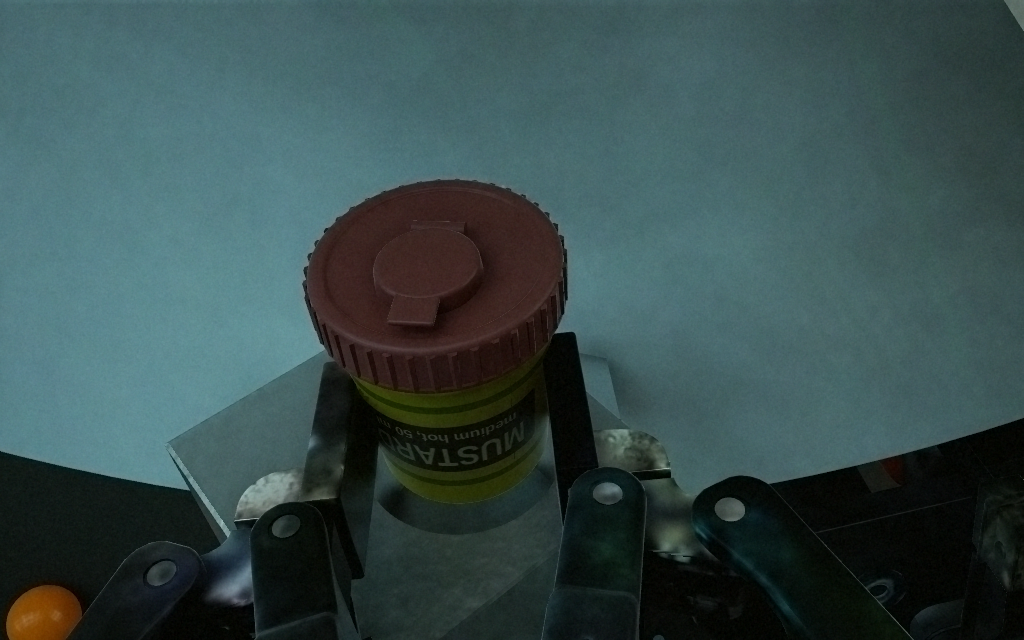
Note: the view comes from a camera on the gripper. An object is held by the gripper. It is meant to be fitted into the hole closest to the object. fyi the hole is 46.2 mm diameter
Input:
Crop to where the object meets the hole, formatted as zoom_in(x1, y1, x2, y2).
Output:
zoom_in(290, 200, 730, 640)
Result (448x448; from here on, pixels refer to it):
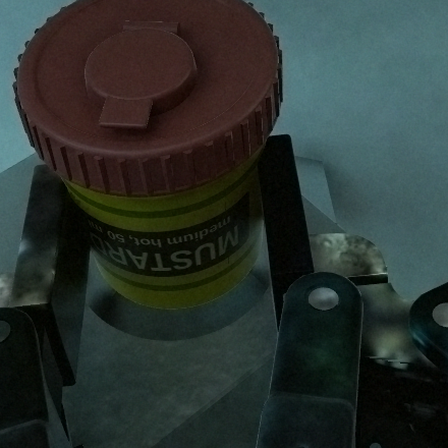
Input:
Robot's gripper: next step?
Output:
It's lined up and straight, so push it straight in.
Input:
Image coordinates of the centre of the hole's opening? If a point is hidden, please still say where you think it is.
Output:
(175, 249)
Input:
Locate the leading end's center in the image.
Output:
(178, 238)
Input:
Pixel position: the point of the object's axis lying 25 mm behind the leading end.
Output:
(165, 165)
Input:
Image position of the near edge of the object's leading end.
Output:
(190, 310)
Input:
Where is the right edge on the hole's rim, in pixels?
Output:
(276, 232)
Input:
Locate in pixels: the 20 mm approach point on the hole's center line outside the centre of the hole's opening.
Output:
(166, 192)
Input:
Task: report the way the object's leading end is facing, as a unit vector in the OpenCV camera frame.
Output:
[0.07, 0.69, 0.72]
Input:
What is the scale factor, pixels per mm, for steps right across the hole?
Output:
4.5
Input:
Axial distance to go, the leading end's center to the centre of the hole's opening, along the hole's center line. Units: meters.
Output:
0.0027 m
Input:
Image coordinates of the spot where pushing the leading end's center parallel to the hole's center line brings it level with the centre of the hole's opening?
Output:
(179, 245)
